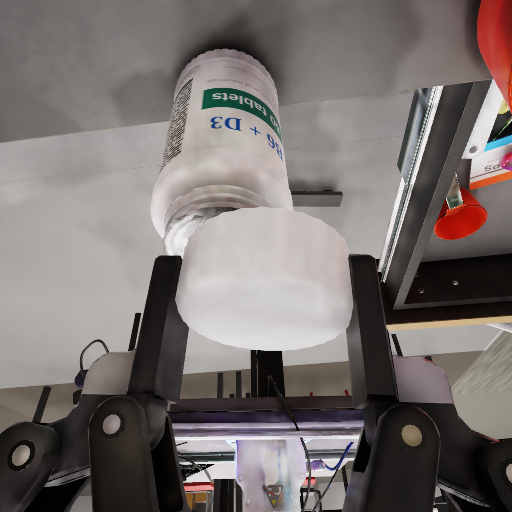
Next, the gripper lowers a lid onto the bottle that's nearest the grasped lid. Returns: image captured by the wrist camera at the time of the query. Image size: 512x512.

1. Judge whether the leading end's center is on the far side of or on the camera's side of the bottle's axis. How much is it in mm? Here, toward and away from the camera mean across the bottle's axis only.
camera's side, 7.3 mm

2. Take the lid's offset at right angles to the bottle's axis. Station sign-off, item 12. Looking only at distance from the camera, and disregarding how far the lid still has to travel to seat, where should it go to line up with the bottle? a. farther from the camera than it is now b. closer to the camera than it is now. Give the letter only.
a

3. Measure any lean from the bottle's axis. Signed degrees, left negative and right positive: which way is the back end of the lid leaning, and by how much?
-5.4°

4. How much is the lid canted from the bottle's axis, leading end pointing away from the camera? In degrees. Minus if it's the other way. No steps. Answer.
-3.5

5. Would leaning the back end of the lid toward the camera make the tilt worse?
No
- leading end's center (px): (266, 263)
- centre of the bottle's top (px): (222, 249)
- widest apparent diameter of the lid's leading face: 166 px
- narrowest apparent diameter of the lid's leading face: 95 px
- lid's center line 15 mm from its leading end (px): (264, 305)
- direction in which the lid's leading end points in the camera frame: [0.06, -0.81, 0.58]
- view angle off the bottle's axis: 50.0°
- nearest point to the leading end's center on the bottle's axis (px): (221, 277)
